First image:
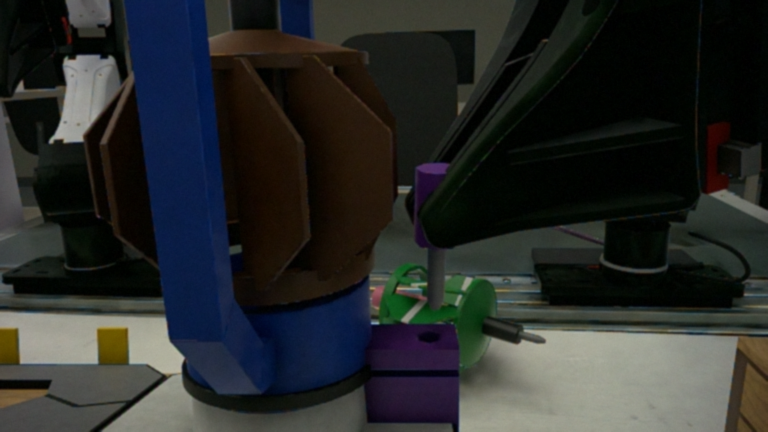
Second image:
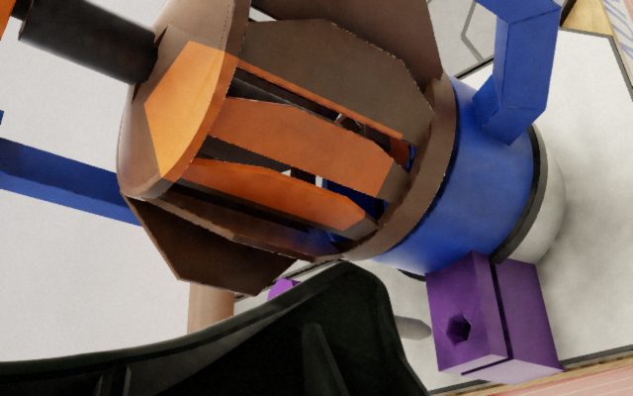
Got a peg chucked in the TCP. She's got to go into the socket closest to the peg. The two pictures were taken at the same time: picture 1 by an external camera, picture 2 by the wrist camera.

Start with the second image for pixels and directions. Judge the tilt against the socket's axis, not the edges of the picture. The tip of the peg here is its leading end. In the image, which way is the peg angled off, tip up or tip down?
Tip up
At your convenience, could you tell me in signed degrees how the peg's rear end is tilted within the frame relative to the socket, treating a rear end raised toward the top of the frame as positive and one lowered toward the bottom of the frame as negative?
-3°
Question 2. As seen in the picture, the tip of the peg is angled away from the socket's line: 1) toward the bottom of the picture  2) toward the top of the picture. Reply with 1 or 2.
2
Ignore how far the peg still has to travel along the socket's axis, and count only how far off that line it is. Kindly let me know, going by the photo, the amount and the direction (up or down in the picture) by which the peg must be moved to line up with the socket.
Up, 2.7 mm
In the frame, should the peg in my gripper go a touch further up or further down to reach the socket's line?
up
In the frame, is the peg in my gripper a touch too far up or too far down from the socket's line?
down
